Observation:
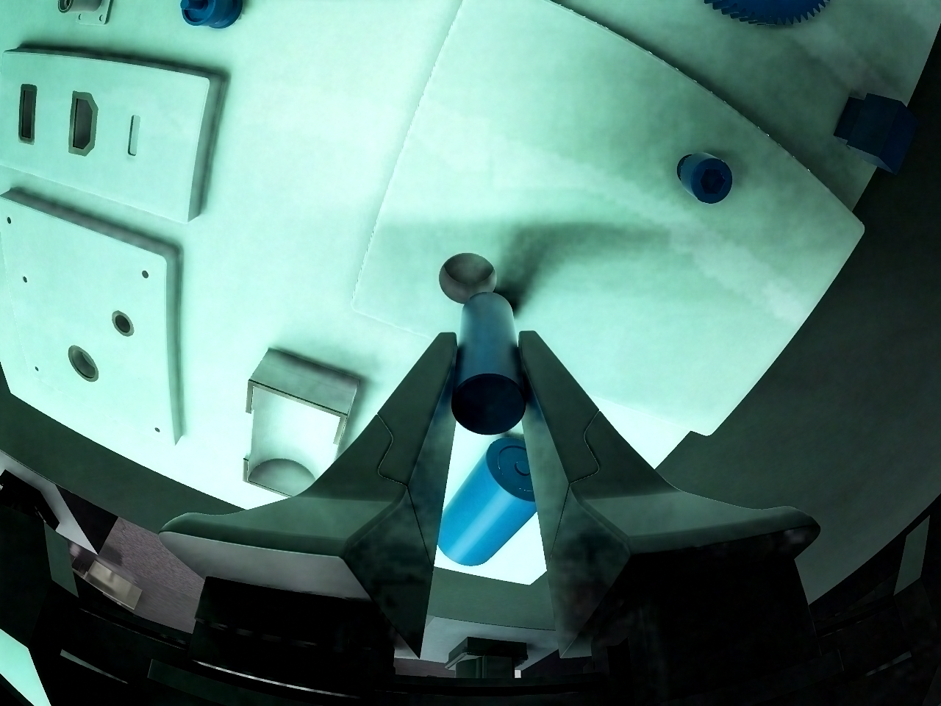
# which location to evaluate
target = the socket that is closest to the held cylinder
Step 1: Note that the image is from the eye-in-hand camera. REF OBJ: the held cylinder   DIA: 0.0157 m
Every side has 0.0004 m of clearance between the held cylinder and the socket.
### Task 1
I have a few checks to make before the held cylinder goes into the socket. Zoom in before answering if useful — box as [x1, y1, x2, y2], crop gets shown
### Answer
[290, 190, 630, 530]
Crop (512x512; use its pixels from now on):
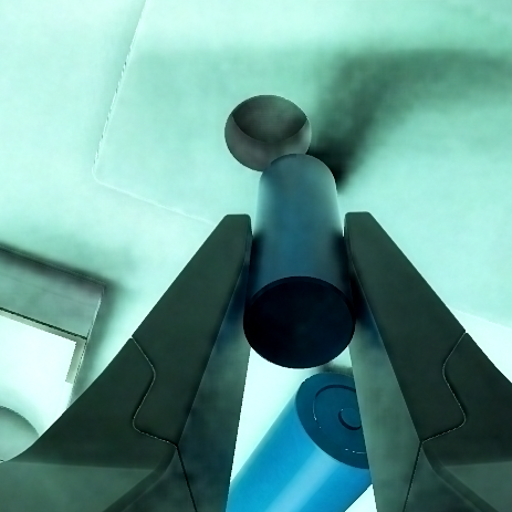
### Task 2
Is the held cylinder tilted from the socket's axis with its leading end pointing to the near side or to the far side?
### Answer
far side
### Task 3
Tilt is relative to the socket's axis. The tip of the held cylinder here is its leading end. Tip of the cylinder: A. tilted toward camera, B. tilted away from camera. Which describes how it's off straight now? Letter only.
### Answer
B
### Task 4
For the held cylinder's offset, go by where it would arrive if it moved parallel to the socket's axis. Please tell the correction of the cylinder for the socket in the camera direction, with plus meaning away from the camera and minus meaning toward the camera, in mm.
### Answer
-11.2 mm
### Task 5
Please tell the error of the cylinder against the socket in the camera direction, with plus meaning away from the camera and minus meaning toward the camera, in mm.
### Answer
+11.2 mm
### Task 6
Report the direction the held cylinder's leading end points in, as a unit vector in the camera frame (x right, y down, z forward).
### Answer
[0.03, -0.46, 0.89]
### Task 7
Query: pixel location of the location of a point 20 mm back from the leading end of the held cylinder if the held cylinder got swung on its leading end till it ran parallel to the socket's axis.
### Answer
[297, 245]
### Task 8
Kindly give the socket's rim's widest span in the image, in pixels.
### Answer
86
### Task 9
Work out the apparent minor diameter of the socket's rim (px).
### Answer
77
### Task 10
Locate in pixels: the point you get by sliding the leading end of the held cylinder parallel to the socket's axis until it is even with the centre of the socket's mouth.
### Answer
[296, 185]
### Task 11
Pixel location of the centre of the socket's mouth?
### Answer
[267, 134]
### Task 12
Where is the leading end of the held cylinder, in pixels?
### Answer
[296, 188]
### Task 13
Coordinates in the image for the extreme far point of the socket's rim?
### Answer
[267, 172]
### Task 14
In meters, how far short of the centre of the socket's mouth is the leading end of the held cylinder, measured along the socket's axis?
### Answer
0.0016 m
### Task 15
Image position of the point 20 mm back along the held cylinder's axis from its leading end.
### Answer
[297, 233]
